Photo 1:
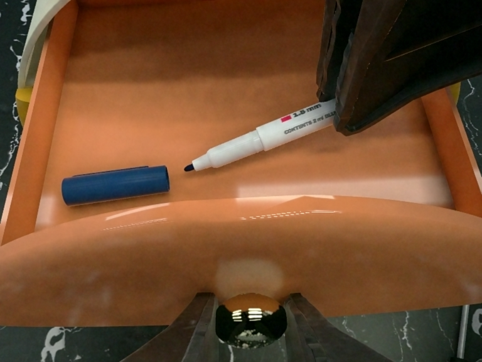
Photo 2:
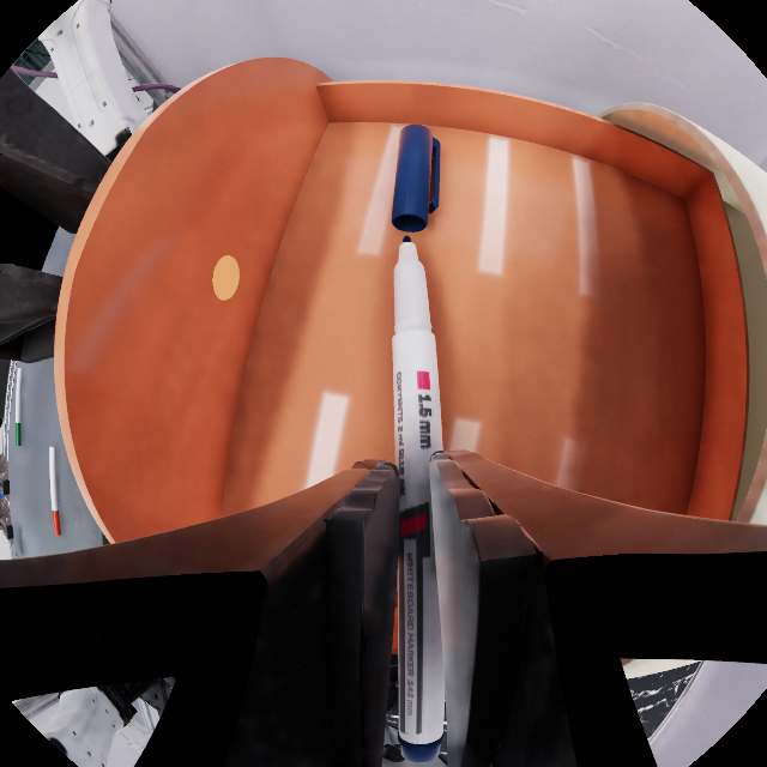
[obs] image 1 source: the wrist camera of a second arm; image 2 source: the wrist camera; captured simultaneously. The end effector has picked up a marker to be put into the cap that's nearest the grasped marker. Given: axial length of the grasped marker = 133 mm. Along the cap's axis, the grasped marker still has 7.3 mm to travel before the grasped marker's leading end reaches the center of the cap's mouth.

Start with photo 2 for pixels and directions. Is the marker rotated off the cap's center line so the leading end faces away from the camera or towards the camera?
away

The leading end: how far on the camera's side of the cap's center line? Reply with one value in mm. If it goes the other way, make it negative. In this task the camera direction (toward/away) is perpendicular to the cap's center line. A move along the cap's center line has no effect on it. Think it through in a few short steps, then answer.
Photo 2: leading end at [406, 236], cap at [409, 223]
Photo 1: leading end at [184, 170], cap at [167, 178]
Let g be the gap along the axis, d the offset away from photo 2's camera, and s the offset to the right in photo 2
s ≈ -0.5 mm
In photo 2 it looks 3.6 mm out along the axis: 0.84 g + 0.54 d = 3.6
In photo 1 it looks -2.5 mm across the axis (down is positive): 0.6 d - 0.8 s = -2.5
Solving: g = 7.4 mm, d = -4.8 mm
Final answer: 4.8

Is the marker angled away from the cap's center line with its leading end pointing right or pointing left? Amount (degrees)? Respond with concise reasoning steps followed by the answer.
Leading end at [406, 236]
50 mm back along its center line: [417, 412]
If it were straight, that would be at [389, 418]
The difference has a component of 25.7 px right
At about 4.36 px/mm, that's 25.7 / 4.36 = 5.9 mm
Its tail end leans asin(5.9 / 50) = 7° that way, so its leading end points left
Final answer: left, 7°
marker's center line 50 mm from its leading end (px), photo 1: [302, 122]
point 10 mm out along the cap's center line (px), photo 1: [192, 175]
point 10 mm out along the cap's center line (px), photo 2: [406, 252]
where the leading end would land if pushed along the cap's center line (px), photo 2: [408, 215]
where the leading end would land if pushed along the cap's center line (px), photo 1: [165, 172]
